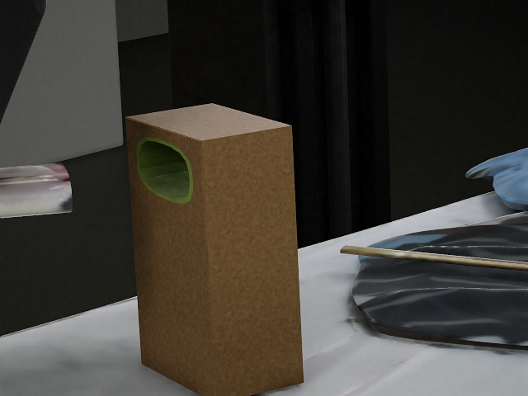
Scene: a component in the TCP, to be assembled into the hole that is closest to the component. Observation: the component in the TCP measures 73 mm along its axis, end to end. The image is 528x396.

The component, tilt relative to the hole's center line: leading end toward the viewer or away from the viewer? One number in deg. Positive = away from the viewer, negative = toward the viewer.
-17.6
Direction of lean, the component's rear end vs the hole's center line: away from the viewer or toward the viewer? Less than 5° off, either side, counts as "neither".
Away
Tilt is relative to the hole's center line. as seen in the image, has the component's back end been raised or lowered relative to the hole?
it's been raised.
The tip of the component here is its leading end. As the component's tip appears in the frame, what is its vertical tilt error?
Tip tilted down
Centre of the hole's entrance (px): [164, 170]
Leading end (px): [66, 187]
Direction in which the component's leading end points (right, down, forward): [0.98, -0.08, 0.20]
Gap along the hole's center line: 36 mm
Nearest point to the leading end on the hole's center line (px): [65, 187]
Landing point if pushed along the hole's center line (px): [164, 170]
